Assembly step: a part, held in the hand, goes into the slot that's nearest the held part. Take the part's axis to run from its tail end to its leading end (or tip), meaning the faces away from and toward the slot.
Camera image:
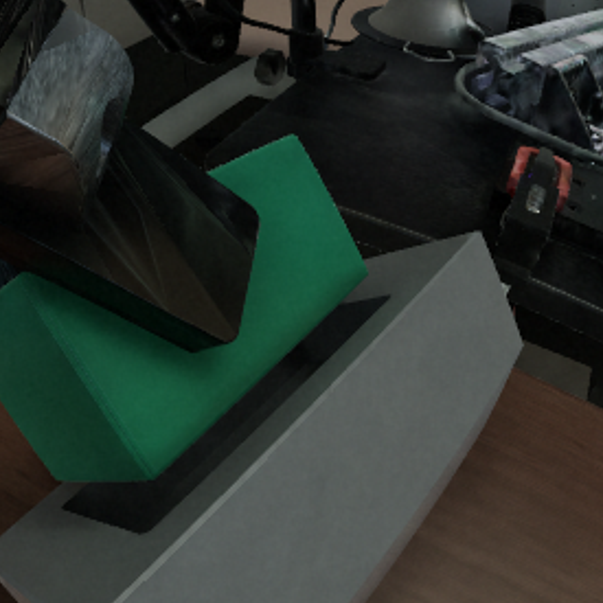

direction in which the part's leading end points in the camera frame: [0.48, 0.82, 0.31]
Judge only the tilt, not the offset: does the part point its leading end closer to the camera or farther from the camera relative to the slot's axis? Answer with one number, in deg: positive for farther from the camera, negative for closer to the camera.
-1
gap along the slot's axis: 4.2 mm
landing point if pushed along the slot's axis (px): (237, 390)
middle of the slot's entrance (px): (232, 396)
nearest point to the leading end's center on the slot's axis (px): (220, 375)
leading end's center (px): (225, 370)
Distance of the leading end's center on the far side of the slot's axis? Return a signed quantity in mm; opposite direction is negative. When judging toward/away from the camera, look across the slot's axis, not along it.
1.3
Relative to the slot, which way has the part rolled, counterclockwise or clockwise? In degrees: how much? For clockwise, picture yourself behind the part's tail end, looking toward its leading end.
6° counterclockwise
